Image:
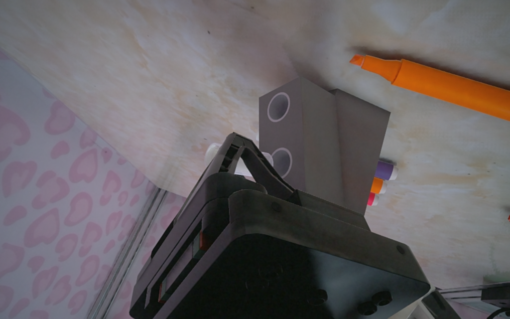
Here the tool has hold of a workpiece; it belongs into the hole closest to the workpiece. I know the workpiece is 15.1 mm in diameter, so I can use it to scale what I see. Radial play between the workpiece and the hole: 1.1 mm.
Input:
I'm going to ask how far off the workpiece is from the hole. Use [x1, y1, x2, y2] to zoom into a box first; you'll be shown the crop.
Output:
[200, 110, 330, 240]
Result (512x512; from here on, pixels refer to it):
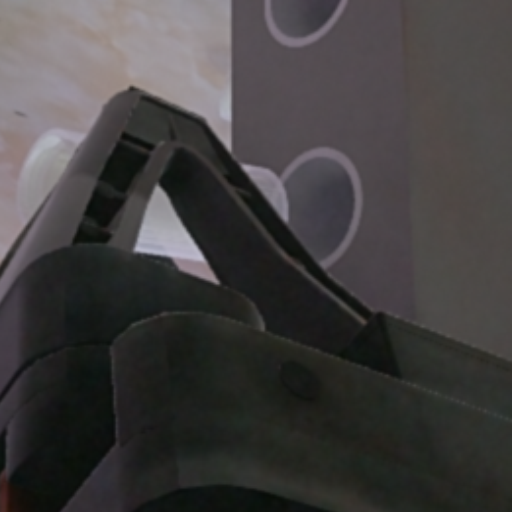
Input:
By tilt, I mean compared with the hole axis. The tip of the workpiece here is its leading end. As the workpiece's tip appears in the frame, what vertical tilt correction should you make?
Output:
Tip tilted down
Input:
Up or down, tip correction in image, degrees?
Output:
Down 4.8°
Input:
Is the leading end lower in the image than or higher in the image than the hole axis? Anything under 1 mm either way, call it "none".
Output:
lower
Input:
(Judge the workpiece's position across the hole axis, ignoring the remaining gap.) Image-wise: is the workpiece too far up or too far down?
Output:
Too far down
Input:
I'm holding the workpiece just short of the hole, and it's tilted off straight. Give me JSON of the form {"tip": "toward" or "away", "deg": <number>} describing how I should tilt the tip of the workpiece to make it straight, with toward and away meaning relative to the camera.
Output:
{"tip": "away", "deg": 2.2}
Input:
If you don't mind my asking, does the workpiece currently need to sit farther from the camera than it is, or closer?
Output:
farther
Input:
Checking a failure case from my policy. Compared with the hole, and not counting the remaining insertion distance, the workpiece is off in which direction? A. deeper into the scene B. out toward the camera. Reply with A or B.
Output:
B
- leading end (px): (254, 217)
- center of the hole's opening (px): (313, 210)
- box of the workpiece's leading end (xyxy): [222, 168, 288, 268]
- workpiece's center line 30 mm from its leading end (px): (86, 190)
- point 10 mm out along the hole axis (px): (268, 197)
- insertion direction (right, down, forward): [0.73, 0.21, 0.65]
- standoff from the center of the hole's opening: 14 mm
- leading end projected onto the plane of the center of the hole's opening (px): (317, 235)
